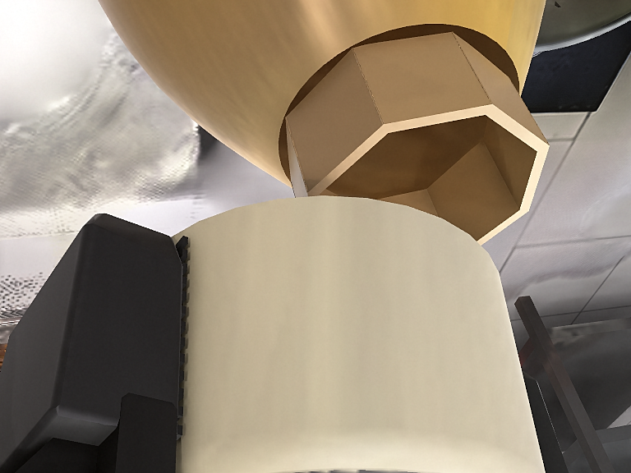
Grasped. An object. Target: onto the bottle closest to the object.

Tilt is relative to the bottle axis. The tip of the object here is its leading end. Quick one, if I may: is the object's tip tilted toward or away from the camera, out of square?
Away
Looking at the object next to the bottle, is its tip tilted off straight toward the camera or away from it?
Its tip is tilted off away from the camera.
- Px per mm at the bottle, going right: 8.3
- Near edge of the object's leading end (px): (259, 189)
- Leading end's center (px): (315, 305)
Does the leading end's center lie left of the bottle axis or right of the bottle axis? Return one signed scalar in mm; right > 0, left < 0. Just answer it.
-15.3
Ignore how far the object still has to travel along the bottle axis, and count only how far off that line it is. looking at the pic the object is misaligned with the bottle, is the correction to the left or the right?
to the right
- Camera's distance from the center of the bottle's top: 8.9 cm
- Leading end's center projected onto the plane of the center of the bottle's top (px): (288, 201)
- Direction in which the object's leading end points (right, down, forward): [-0.04, -0.79, 0.62]
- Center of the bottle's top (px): (426, 202)
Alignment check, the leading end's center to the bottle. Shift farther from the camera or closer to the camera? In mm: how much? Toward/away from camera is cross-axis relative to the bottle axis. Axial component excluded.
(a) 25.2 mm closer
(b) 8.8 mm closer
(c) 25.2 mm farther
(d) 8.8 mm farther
d
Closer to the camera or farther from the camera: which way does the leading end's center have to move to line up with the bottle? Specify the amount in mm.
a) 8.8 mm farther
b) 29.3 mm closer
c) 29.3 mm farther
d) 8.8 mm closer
a
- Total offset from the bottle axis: 17.7 mm
